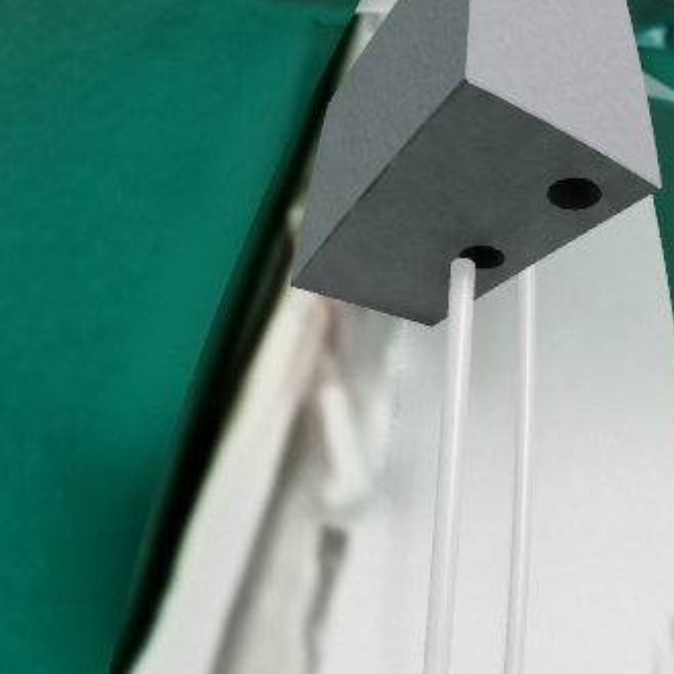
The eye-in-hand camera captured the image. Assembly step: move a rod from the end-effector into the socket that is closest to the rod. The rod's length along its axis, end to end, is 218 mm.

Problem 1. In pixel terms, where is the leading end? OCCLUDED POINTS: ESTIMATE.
(463, 261)
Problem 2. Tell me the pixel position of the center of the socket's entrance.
(482, 257)
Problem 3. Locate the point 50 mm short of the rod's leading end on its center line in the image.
(446, 526)
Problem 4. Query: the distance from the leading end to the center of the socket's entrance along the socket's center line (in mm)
2.9 mm
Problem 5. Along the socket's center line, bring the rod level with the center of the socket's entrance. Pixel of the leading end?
(464, 249)
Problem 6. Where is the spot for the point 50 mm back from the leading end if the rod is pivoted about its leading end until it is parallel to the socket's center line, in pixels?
(445, 525)
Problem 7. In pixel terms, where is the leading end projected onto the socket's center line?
(481, 270)
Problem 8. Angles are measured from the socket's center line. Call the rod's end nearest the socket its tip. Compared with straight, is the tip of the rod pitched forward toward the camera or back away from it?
The tip is pitched forward toward the camera.
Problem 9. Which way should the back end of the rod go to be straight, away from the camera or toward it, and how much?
Toward the camera, 3 degrees.
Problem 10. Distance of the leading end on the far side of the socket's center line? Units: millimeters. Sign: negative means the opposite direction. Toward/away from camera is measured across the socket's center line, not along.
-2.9
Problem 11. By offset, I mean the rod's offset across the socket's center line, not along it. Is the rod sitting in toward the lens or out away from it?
in
